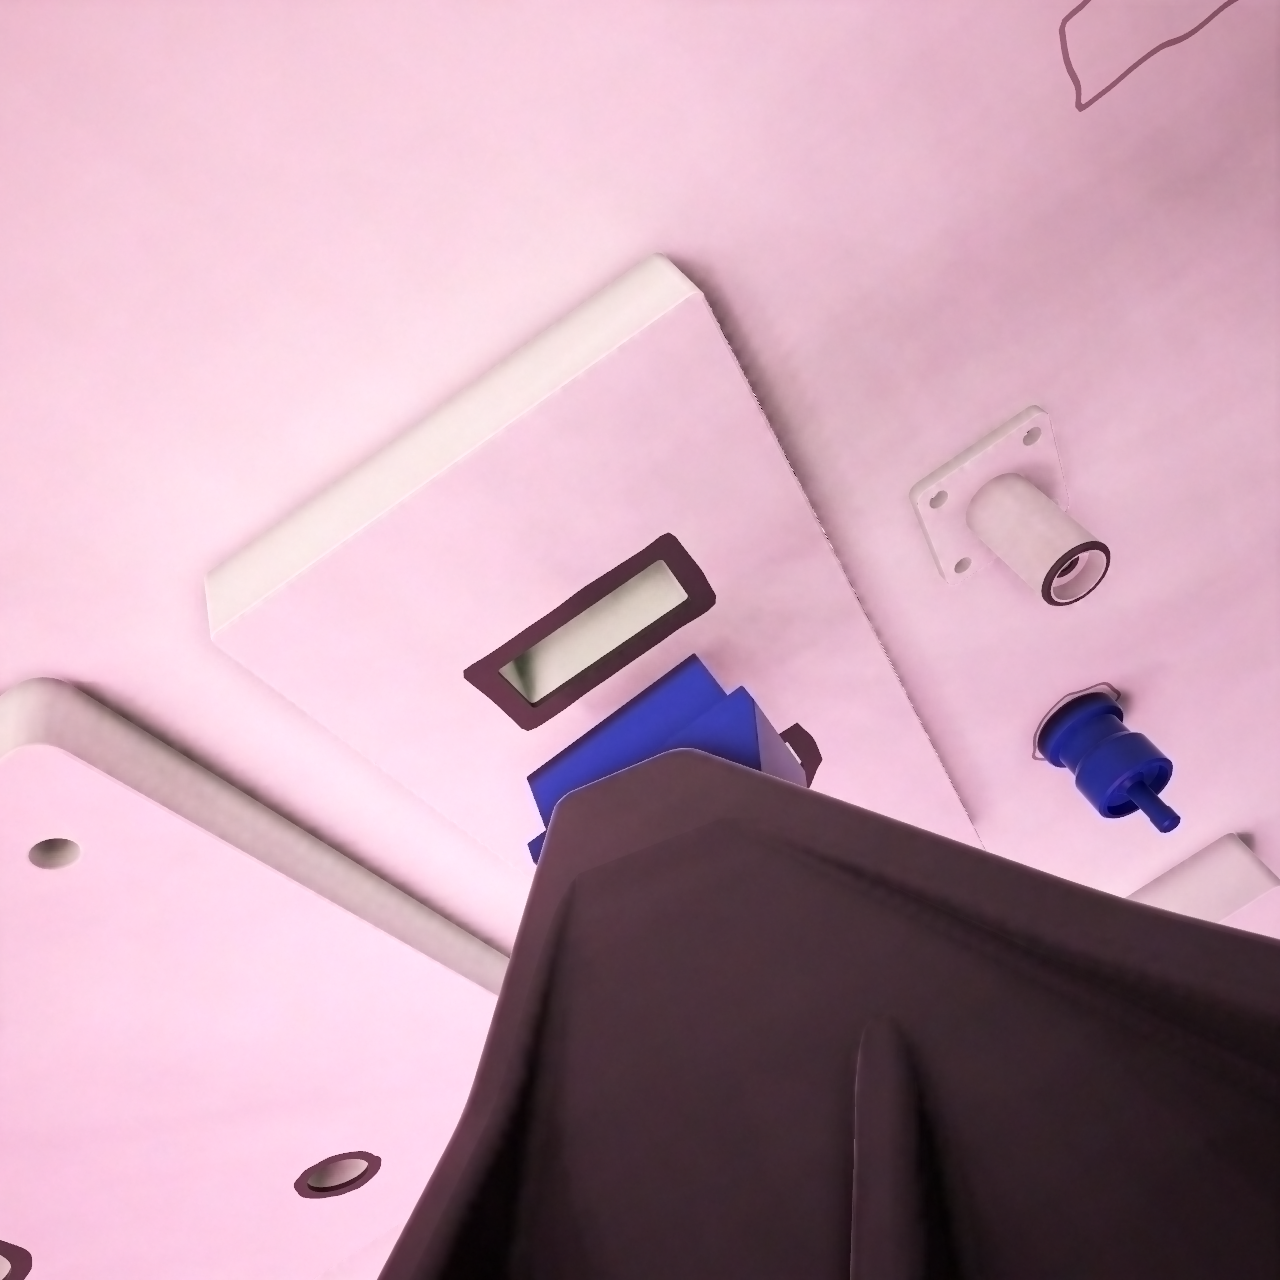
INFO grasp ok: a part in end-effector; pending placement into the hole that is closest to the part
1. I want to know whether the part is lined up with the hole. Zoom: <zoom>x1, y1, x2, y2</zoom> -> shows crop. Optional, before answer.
<zoom>390, 430, 850, 890</zoom>
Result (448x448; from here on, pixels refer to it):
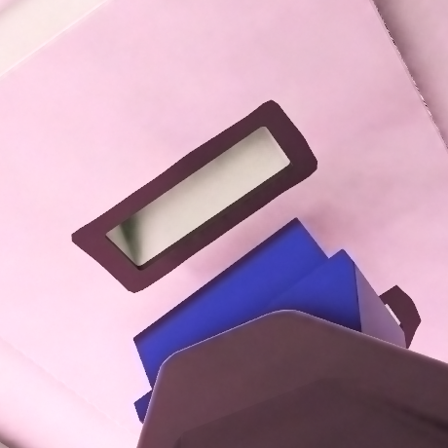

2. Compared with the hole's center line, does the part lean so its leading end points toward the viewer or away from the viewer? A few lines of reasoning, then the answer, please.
If it were straight, the part would be seen about 50° from end-on
It's seen about 35° from end-on
Its back end leans 50 - 35 = 15° toward the viewer, so its leading end points away from the viewer
=> away

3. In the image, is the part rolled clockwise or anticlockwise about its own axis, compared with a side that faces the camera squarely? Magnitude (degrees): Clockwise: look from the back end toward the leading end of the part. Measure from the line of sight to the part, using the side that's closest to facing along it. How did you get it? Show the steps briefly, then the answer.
Across its leading end, its midline runs from (152,359) to (313,239)
Square to the camera, that would run from (144,349) to (319,250)
So it's rolled about 8° anticlockwise
=> 8° anticlockwise

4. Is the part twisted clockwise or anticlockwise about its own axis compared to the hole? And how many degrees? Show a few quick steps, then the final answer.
Across its leading end, its midline runs from (152,359) to (313,239)
Matched to the hole, that would run from (152,359) to (313,239)
So it's rolled about 0°
=> 0°
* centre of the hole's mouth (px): (200,200)
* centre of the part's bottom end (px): (232,299)
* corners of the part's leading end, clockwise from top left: (132,338), (296,216), (329,262), (171,379)
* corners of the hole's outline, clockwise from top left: (102,235), (264,123), (295,167), (140,272)
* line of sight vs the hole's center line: 44°
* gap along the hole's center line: 13.4 mm
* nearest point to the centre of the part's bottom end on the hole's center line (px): (248,291)
